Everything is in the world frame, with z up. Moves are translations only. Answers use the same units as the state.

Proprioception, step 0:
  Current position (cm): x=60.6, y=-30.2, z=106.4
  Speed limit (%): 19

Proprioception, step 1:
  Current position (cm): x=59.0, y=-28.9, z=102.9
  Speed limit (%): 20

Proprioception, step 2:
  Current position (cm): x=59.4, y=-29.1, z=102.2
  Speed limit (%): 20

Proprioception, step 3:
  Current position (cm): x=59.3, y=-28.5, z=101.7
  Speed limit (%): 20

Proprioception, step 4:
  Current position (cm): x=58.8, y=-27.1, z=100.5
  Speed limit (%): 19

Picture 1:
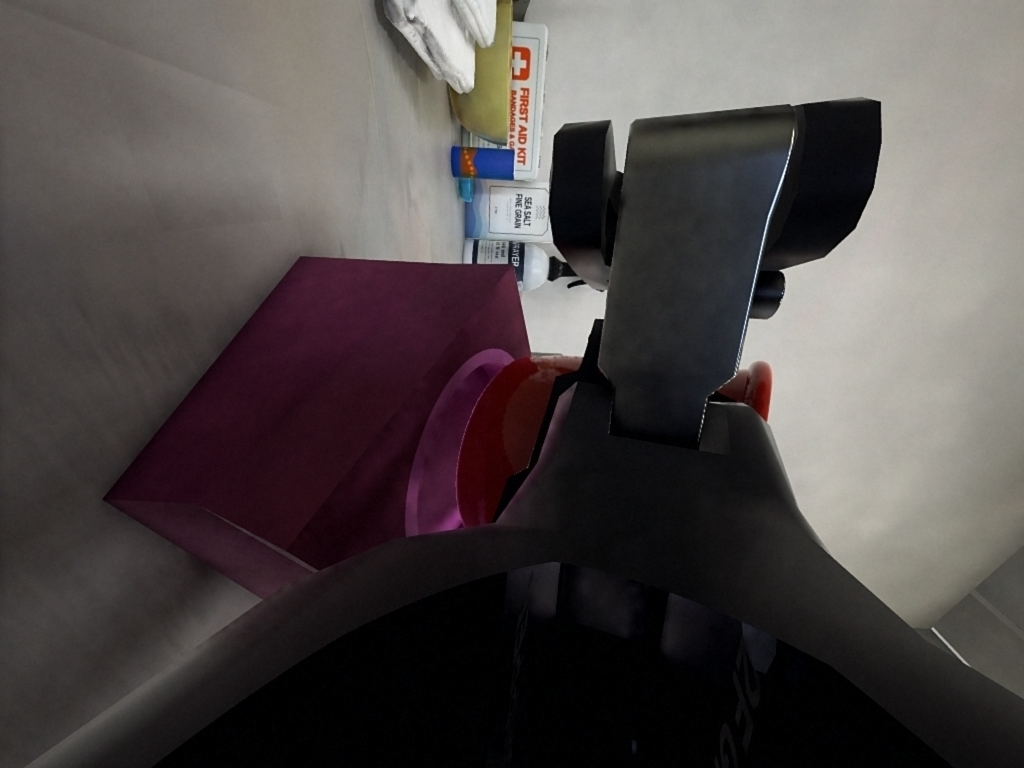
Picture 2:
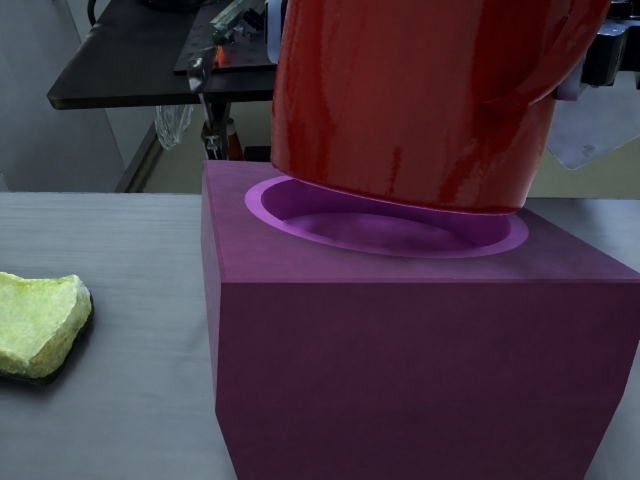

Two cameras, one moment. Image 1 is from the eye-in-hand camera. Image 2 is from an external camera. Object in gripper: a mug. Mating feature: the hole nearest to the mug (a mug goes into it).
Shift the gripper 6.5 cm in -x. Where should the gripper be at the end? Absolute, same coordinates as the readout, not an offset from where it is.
x=52.3, y=-27.1, z=100.5
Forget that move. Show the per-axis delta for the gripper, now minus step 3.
x=-0.5, y=1.4, z=-1.2
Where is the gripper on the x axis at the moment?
58.8 cm
